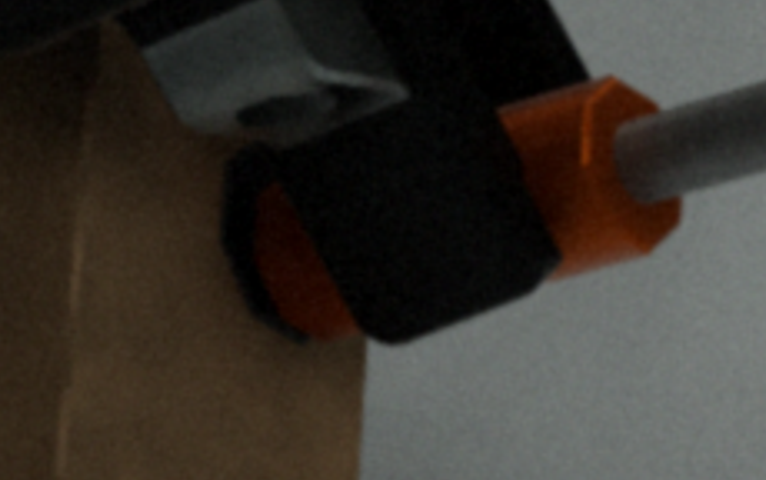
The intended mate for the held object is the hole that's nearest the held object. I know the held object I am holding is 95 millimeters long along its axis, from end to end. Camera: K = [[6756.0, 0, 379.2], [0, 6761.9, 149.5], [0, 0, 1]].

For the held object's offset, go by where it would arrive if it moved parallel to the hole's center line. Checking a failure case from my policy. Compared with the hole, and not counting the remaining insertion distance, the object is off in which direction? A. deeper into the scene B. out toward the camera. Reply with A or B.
B
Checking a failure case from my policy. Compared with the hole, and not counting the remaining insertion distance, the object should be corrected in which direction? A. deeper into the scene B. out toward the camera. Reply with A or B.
A
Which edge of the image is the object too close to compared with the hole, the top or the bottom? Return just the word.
bottom
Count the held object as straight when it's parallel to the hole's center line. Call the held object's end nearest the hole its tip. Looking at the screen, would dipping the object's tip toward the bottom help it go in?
No
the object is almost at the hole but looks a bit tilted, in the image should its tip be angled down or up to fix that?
its tip should be angled up.
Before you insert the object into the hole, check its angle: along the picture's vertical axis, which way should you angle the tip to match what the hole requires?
Up
